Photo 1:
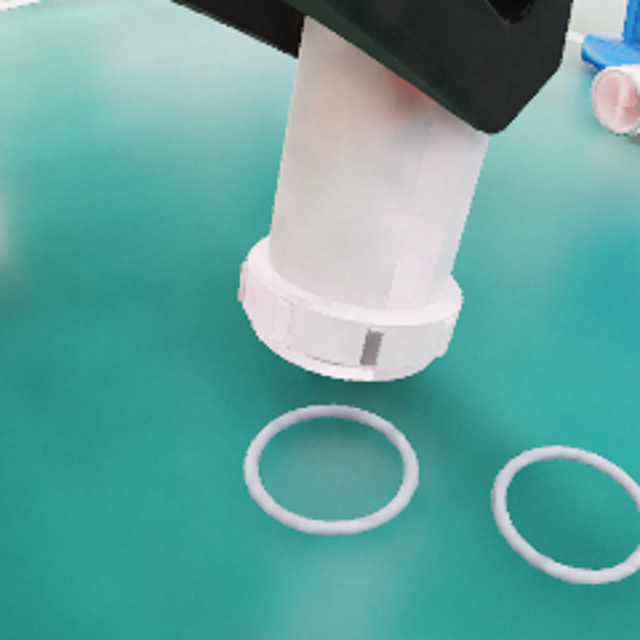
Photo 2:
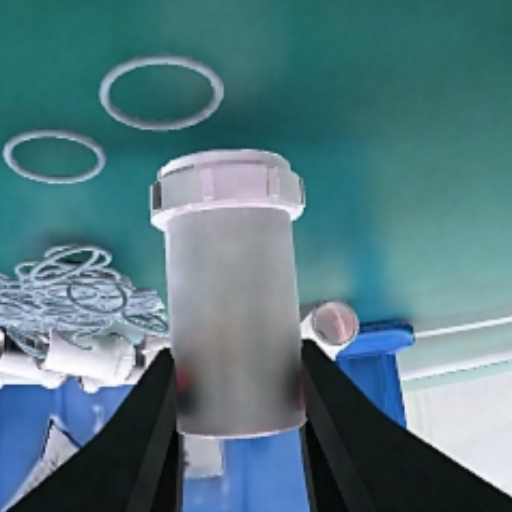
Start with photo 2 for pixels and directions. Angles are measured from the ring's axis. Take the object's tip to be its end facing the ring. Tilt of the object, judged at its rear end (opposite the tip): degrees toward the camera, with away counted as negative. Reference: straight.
-11°

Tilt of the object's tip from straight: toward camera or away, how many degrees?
Toward, 11°

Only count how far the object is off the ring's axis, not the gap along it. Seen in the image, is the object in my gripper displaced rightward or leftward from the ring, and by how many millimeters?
Rightward, 11 mm

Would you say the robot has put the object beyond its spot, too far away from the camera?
Yes

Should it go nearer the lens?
Yes
